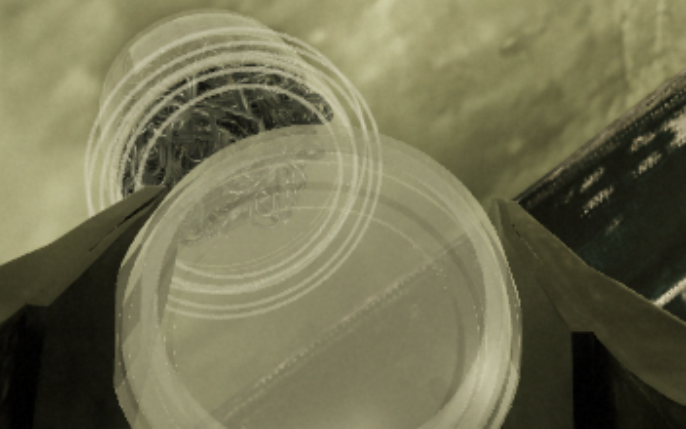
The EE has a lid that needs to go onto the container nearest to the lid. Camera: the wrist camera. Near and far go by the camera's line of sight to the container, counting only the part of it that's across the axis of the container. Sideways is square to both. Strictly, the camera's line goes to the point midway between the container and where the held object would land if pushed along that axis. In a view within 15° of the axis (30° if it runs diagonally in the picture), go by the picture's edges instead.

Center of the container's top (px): (244, 185)
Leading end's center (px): (322, 307)
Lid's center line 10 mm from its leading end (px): (316, 341)
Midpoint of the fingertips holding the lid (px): (331, 186)
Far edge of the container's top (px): (293, 278)
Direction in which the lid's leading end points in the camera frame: [-0.01, -0.16, 0.99]
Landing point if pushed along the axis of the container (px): (263, 197)
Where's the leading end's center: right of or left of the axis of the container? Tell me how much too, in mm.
2.1 mm right
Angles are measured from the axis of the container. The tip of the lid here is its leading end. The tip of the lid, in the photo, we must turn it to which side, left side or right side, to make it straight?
left
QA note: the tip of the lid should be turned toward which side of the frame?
Left
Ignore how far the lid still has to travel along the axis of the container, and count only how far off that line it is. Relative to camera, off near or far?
Far
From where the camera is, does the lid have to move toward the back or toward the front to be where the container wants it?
front
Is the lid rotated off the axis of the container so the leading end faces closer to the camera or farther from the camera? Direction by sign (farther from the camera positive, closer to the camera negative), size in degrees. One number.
12.3
